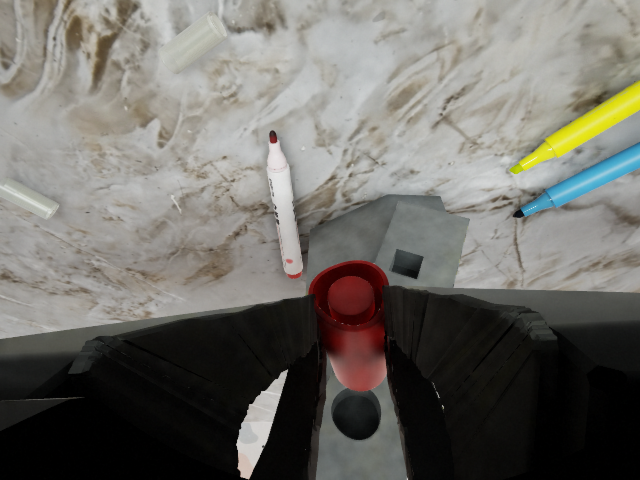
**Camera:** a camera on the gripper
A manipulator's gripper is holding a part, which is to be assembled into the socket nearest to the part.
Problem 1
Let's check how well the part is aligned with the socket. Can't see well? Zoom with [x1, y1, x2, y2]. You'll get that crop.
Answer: [250, 240, 490, 480]
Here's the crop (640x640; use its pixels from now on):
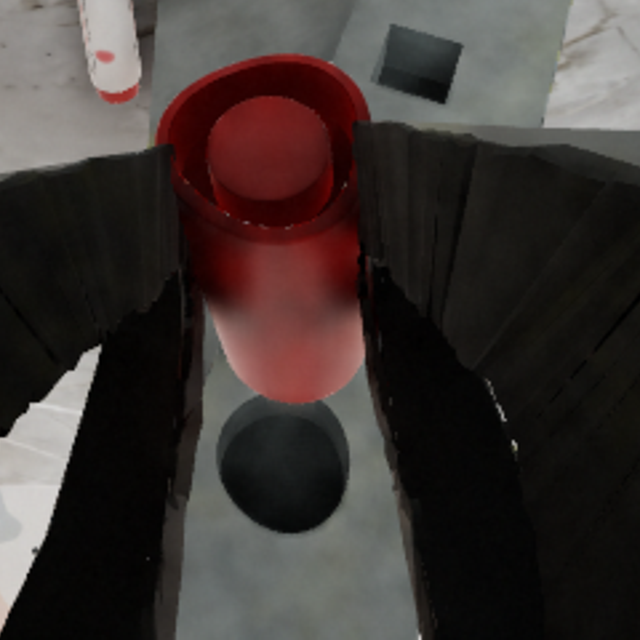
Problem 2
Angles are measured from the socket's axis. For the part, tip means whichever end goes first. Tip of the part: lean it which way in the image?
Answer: Left
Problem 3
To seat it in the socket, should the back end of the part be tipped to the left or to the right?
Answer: right
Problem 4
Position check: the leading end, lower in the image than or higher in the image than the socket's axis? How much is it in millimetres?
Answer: 0 mm
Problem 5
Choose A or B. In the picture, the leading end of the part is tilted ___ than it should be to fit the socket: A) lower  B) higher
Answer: A
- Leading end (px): (294, 328)
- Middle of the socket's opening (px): (284, 457)
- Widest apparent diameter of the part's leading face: 148 px
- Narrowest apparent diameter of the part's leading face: 143 px
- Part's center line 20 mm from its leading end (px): (281, 242)
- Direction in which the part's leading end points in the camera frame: [0.14, 0.64, 0.75]
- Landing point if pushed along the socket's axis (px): (285, 460)
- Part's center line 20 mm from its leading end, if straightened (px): (299, 256)
